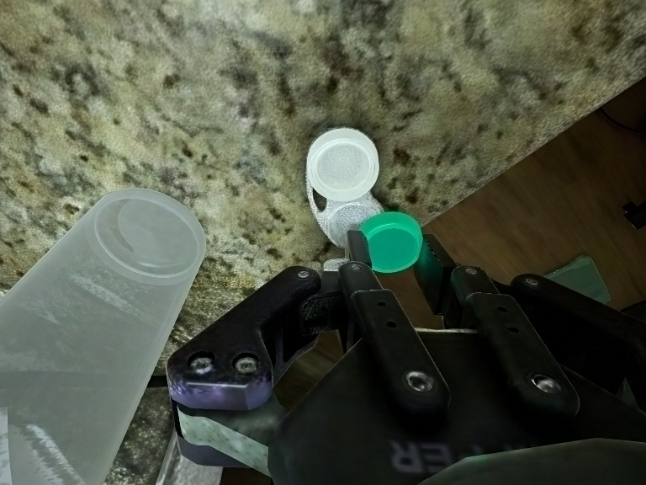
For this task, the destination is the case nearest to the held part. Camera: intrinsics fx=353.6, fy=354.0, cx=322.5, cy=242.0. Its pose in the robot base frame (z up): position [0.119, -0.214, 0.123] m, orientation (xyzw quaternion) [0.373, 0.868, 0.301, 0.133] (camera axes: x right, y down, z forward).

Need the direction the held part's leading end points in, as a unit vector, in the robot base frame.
[0.01, 0.00, -1.00]
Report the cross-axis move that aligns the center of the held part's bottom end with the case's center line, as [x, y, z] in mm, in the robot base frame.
[9.1, -14.1, 0.0]
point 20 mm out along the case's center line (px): (356, 254)
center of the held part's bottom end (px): (388, 238)
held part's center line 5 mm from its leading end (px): (389, 245)
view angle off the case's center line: 36°
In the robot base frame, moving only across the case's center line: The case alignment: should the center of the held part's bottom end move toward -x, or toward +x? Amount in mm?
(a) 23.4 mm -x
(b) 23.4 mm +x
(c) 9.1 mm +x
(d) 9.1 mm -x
c
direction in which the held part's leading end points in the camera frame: [0.00, -0.62, 0.79]
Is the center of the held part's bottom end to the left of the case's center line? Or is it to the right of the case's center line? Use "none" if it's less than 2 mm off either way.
right
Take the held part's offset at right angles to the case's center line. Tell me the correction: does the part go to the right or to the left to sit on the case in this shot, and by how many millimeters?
To the left, 15.4 millimeters
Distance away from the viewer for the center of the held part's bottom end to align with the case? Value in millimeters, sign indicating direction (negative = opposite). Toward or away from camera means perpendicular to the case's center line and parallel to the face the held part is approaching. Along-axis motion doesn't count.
-6.5
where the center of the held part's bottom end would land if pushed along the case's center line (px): (387, 232)
